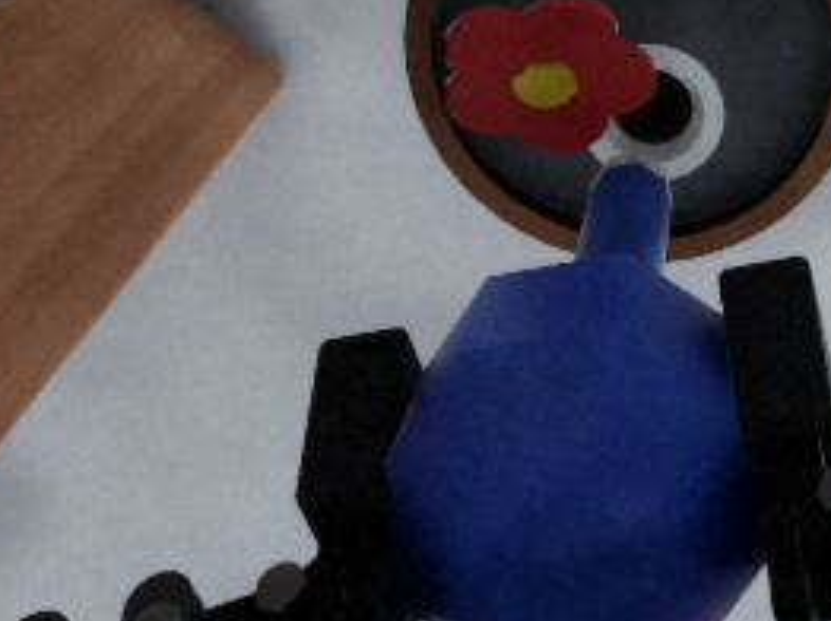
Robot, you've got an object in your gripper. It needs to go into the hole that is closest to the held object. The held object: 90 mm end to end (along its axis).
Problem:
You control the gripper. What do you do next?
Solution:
Tilt the object's tail end 6.7 deg to the far side, pivoting on its leading end. Then push it straight in.

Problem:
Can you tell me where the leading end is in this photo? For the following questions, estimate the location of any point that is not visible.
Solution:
(633,182)

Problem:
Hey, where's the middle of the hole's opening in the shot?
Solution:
(650,113)

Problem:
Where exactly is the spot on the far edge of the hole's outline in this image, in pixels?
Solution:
(640,158)

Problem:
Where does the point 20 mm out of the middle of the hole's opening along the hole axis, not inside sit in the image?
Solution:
(637,172)

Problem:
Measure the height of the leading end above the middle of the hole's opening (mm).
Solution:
23.0 mm

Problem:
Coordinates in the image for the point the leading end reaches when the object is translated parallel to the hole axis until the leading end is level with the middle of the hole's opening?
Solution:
(649,112)

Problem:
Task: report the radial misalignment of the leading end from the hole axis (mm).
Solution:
0.2 mm

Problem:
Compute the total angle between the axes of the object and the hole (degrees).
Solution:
6.7 deg
